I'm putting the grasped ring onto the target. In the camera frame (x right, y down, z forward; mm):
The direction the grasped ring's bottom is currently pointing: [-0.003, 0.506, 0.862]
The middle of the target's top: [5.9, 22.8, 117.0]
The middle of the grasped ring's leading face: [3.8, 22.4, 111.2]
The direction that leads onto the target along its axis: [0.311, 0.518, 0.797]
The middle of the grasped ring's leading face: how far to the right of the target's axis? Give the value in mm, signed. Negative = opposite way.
0
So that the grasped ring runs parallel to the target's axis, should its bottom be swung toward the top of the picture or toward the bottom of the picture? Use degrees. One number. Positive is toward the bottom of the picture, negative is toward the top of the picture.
3
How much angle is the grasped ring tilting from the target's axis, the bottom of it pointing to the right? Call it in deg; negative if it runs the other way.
-18
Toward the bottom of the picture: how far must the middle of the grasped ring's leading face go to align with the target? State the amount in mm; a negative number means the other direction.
-3
